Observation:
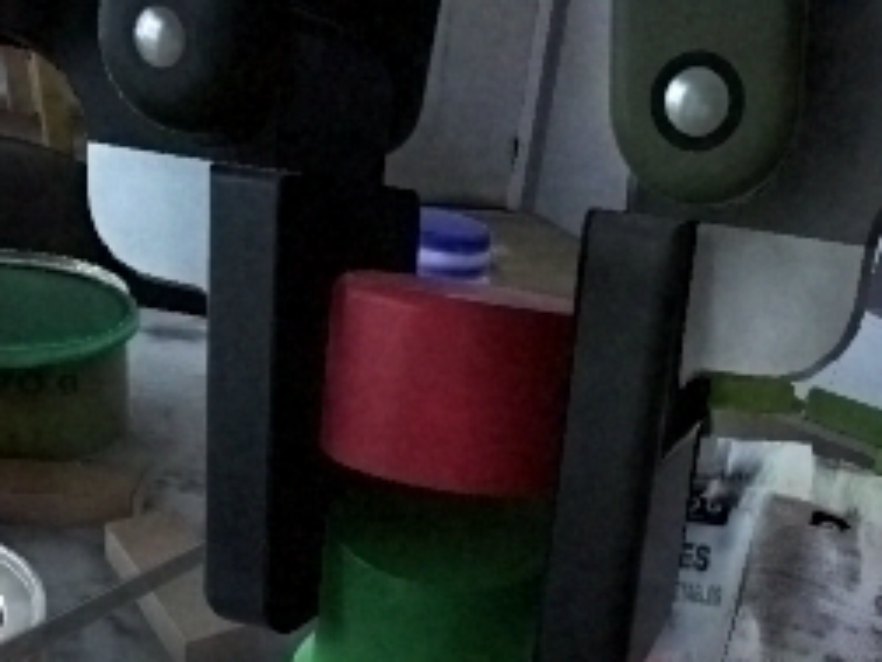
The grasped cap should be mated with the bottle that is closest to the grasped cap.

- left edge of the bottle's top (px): (329, 500)
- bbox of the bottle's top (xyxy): [326, 458, 572, 589]
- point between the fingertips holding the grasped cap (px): (454, 619)
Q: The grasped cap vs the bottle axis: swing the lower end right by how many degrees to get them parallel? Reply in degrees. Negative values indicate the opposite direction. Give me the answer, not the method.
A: -1
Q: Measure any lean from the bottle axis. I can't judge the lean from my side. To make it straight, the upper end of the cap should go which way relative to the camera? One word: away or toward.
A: toward
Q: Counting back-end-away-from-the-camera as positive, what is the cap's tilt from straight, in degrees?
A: 14 degrees
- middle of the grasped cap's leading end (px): (469, 456)
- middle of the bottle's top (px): (454, 516)
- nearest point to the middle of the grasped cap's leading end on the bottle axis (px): (464, 456)
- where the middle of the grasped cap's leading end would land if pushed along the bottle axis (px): (459, 516)
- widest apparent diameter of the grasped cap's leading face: 290 px
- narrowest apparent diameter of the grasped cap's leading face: 67 px
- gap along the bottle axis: 6 mm
